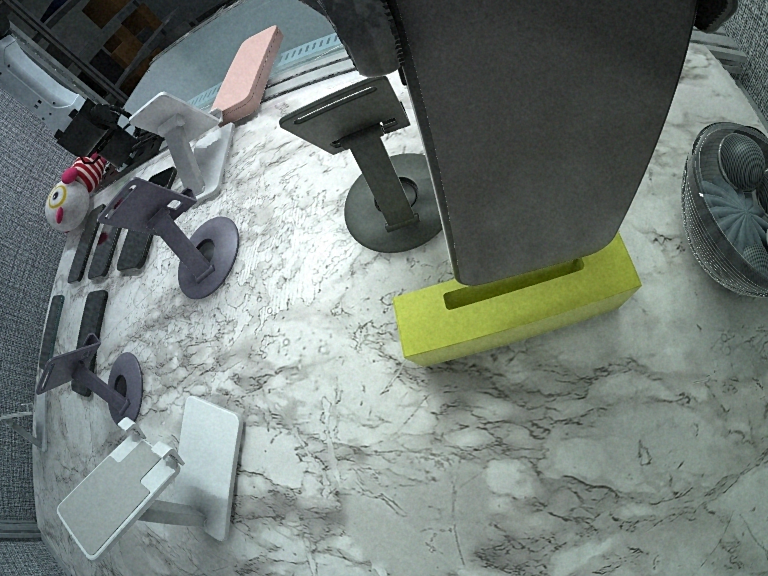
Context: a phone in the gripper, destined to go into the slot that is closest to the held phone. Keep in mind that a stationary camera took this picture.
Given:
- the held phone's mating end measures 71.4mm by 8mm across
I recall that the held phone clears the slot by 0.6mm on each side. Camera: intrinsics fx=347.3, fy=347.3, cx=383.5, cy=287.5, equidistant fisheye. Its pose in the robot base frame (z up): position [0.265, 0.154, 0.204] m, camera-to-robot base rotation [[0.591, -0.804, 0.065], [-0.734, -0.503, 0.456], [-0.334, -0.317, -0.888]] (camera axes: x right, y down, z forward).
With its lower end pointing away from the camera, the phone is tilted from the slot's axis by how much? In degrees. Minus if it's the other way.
-6

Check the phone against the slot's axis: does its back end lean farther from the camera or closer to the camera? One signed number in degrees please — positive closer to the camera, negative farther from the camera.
-6

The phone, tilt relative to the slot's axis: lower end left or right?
Left

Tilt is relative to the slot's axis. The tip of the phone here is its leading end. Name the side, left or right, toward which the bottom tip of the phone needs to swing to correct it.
right

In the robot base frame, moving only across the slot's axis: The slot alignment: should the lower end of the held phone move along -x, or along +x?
-x

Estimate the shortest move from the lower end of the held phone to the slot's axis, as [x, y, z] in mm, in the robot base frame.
[-4.6, 6.7, 0.0]

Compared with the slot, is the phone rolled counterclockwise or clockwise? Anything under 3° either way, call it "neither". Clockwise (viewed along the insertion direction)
neither

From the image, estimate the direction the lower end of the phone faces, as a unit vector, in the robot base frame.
[-0.12, 0.00, -0.99]

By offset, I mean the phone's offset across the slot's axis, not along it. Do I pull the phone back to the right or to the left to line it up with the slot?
left

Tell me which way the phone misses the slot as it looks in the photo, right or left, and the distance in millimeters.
Right, 8 millimeters

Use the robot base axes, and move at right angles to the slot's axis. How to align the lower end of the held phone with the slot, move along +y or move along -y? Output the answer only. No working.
+y

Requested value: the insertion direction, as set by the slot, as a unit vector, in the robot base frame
[0.00, 0.00, -1.00]

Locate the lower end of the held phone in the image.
[534, 263]

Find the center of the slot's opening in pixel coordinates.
[515, 281]

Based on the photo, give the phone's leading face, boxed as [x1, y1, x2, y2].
[467, 239, 597, 288]

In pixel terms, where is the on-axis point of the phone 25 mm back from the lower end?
[542, 230]

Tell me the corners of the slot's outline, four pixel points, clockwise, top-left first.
[442, 293], [579, 252], [585, 268], [446, 311]

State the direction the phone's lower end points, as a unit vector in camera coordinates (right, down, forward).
[0.27, 0.41, 0.87]

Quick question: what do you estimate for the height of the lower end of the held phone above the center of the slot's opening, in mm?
22

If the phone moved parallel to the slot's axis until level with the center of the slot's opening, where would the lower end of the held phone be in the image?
[531, 280]

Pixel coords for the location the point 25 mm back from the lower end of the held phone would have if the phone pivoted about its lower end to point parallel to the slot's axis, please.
[538, 236]

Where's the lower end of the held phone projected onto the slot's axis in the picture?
[516, 264]
